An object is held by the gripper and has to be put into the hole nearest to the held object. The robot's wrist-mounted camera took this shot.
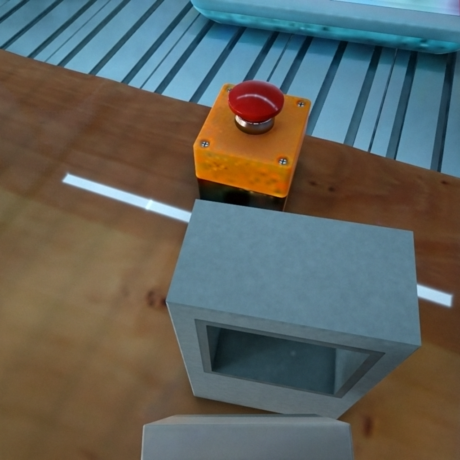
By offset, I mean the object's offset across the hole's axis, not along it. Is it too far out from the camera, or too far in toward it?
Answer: Too far in toward the camera, 23.4 mm.
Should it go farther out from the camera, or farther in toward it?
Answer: Farther out from the camera, 23.4 mm.
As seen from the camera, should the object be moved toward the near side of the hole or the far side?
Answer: far
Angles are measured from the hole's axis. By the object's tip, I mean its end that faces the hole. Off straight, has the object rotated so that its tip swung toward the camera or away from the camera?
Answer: Toward the camera
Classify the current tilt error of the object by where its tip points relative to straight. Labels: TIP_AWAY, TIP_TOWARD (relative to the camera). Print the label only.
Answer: TIP_TOWARD
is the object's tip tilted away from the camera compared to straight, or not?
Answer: no
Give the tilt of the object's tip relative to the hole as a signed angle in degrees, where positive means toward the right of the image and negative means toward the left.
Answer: -10°
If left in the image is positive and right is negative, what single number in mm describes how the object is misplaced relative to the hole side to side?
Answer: +9.6 mm
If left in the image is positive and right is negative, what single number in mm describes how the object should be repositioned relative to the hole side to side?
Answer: -9.6 mm
